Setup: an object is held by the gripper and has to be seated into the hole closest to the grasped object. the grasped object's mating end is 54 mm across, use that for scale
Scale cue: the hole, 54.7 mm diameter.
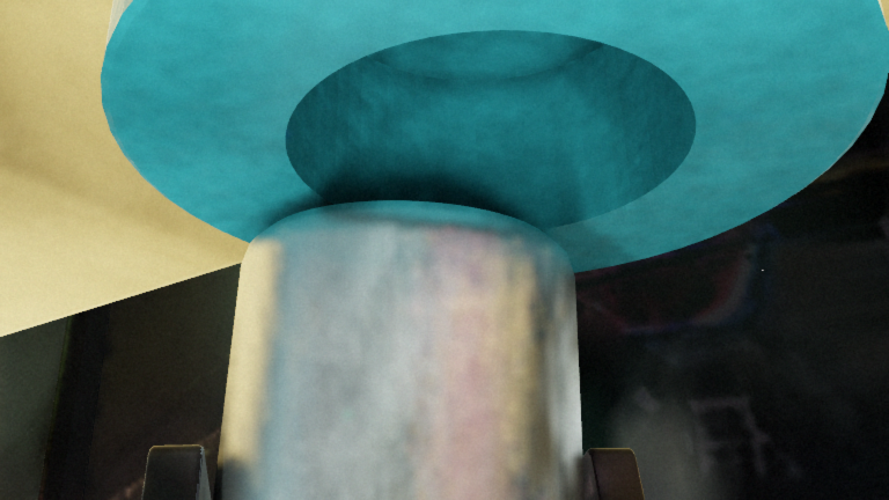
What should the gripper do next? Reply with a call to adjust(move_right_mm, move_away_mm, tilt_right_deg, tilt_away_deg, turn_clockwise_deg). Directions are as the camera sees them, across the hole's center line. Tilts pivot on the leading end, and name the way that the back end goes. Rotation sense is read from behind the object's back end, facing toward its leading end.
adjust(11.9, -26.6, 2, -5, 0)
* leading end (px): x=410, y=248
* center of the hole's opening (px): x=488, y=154
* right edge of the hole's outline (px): x=689, y=151
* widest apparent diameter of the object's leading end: 301 px
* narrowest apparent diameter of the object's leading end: 93 px
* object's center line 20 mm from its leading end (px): x=405, y=369
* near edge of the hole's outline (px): x=498, y=30
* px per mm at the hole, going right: 7.3
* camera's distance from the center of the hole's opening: 11.9 cm
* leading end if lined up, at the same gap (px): x=489, y=170
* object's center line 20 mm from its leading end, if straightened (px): x=409, y=367
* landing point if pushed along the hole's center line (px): x=410, y=234
